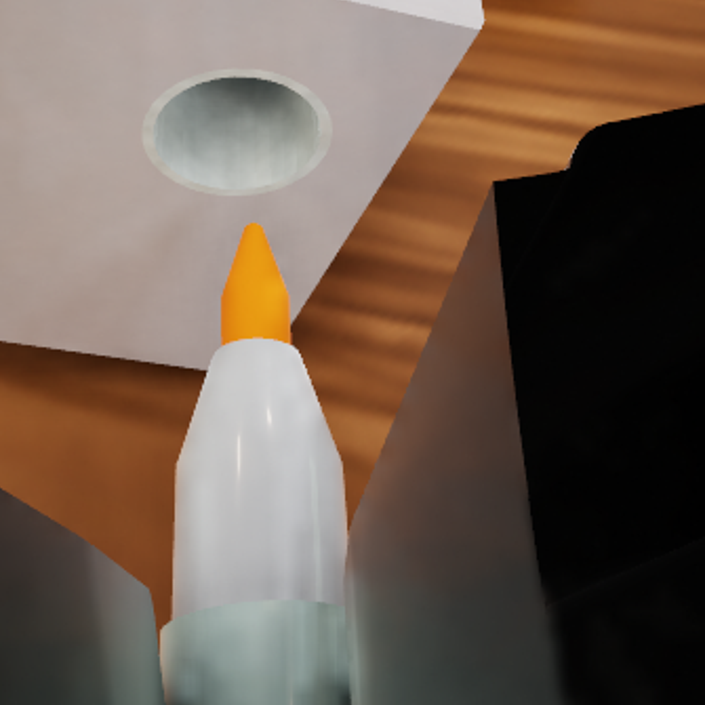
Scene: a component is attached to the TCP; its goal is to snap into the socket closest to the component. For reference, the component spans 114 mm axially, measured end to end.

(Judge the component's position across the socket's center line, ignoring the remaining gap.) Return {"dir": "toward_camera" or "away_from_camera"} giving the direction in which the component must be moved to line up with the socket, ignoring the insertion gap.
{"dir": "away_from_camera"}

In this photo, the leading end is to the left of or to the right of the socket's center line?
Right

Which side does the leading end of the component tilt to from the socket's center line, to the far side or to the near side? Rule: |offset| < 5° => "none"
Near side
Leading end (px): (253, 221)
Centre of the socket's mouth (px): (237, 136)
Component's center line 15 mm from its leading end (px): (257, 443)
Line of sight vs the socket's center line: 50°
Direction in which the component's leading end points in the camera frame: [-0.01, -0.89, 0.45]
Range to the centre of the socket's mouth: 9.1 cm
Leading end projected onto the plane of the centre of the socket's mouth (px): (250, 120)
